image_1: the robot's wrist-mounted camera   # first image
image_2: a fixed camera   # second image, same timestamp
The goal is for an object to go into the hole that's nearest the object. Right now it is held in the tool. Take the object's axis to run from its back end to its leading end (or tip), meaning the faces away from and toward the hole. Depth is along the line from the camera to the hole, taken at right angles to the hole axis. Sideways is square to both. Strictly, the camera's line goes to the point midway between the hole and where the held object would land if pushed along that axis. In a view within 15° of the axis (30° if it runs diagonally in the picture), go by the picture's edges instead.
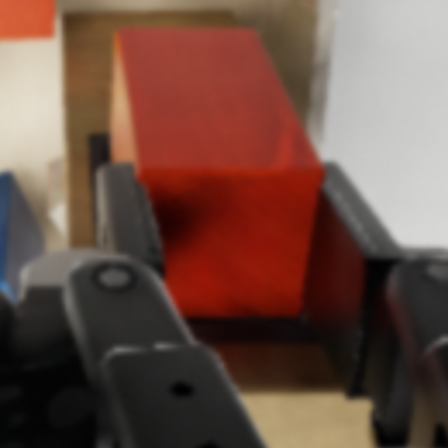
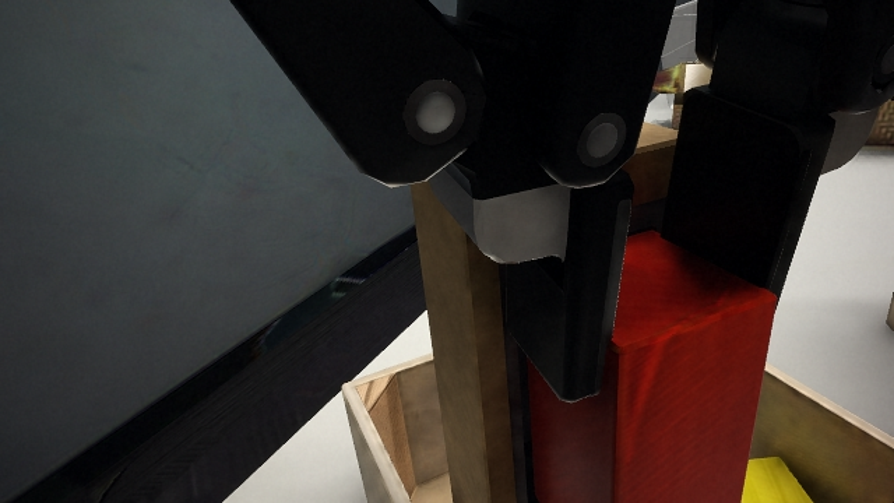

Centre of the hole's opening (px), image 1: x=190, y=221
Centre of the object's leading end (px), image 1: x=194, y=224
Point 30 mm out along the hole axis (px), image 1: x=199, y=81
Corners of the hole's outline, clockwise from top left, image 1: x=100, y=144, x=246, y=142, x=307, y=322, x=116, y=324
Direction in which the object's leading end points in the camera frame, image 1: [0.00, 0.88, 0.48]
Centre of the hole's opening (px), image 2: x=587, y=375
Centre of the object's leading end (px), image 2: x=587, y=370
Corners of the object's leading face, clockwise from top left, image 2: x=519, y=265, x=653, y=227, x=639, y=449, x=531, y=494
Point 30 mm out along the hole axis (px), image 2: x=695, y=474
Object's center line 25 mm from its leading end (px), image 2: x=672, y=453
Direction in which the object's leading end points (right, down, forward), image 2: [-0.36, -0.38, 0.85]
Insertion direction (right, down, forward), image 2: [-0.38, -0.36, 0.85]
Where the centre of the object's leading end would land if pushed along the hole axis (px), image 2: x=585, y=368
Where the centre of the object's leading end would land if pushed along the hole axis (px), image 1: x=194, y=227
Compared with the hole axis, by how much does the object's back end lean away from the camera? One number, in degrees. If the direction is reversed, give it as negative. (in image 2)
0
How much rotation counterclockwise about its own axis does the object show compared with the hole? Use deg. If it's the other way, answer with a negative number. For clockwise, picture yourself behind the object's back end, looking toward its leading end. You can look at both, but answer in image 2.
0
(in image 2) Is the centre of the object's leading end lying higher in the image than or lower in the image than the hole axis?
Higher
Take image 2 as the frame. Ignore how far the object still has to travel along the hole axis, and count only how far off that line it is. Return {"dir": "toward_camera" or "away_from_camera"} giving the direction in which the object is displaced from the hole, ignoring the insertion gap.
{"dir": "toward_camera"}
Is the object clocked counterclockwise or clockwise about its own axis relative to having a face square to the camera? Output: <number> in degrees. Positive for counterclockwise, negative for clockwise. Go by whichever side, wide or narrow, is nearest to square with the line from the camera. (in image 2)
-35
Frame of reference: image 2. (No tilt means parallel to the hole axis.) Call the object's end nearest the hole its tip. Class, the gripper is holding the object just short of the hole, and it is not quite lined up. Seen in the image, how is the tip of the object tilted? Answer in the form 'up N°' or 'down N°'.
up 2°
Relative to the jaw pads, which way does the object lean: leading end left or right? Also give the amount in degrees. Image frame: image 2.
0 degrees
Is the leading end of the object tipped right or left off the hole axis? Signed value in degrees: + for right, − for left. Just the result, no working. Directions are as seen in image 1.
-1
